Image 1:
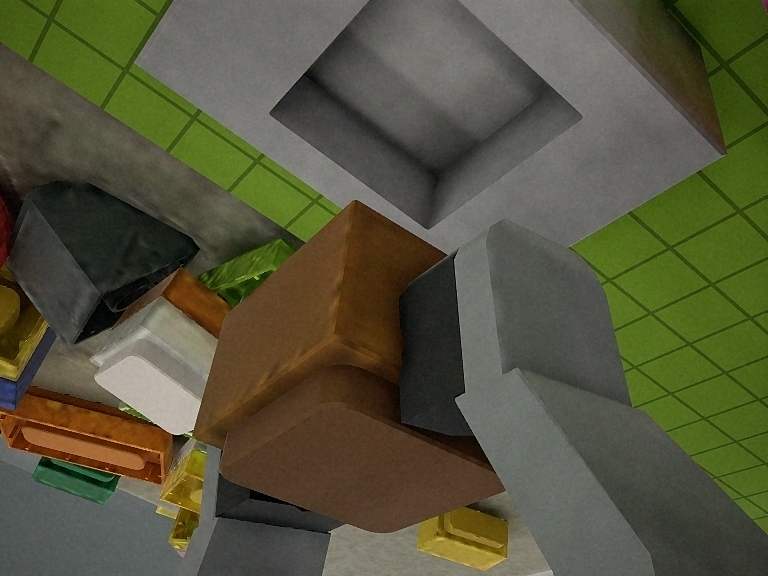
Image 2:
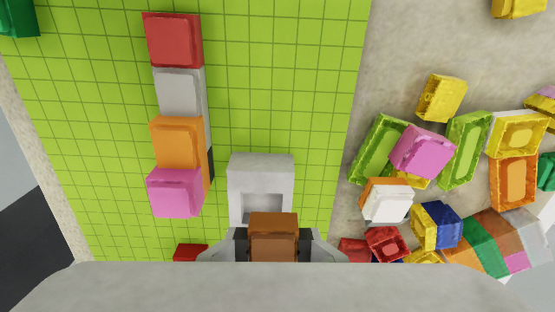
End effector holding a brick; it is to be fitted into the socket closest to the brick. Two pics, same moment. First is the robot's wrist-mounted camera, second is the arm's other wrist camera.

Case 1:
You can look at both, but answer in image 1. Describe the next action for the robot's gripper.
Swing the brick's rear end 4 degrees left and 2 degrees towards the camera, pivoting on its leading end. Move the brick 12 mm towards the camera. Then guide it straight in.
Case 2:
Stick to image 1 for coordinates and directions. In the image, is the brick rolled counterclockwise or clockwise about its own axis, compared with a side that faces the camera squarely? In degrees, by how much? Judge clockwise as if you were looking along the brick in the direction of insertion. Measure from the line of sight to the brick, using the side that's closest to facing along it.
34 degrees clockwise
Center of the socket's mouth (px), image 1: (420, 115)
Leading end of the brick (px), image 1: (380, 315)
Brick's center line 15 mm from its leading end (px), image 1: (369, 412)
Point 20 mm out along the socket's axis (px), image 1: (402, 205)
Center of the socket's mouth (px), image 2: (261, 209)
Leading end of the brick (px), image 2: (273, 230)
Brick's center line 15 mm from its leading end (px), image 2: (273, 245)
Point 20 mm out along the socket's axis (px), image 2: (259, 227)
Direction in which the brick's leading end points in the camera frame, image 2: [0.01, -0.41, 0.91]
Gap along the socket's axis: 29 mm
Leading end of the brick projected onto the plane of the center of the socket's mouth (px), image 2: (274, 203)
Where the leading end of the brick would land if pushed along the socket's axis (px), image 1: (408, 177)
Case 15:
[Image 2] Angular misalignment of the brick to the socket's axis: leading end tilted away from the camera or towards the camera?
Away
